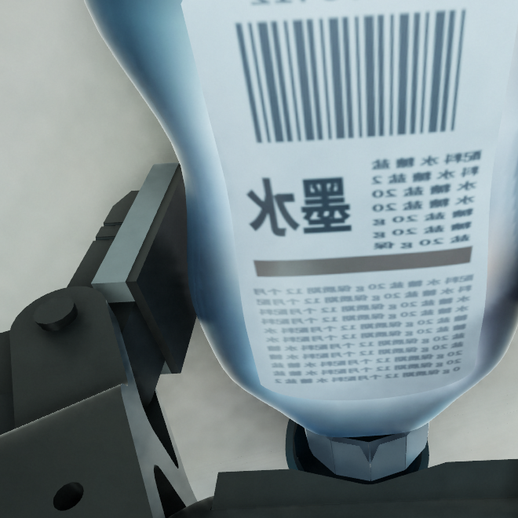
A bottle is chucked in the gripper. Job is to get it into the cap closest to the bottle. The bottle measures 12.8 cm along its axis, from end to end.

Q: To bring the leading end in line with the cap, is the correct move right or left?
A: Left
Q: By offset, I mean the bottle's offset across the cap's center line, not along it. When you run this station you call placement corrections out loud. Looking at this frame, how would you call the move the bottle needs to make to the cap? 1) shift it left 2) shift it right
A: 1
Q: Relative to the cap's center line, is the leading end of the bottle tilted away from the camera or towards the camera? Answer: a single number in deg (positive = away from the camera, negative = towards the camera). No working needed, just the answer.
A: 6
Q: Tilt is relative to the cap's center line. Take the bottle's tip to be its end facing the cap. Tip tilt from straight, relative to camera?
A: 6° away from the camera.
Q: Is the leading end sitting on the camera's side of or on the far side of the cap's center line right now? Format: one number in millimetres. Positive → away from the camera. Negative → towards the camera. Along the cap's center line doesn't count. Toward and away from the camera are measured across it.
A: 3.5
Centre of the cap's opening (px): (357, 438)
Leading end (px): (366, 420)
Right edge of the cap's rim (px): (420, 446)
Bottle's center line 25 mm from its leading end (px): (364, 362)
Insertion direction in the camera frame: [-0.06, 0.80, 0.60]
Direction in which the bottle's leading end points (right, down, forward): [0.04, 0.74, 0.67]
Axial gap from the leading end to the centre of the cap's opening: 3.8 mm
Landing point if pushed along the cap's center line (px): (365, 429)
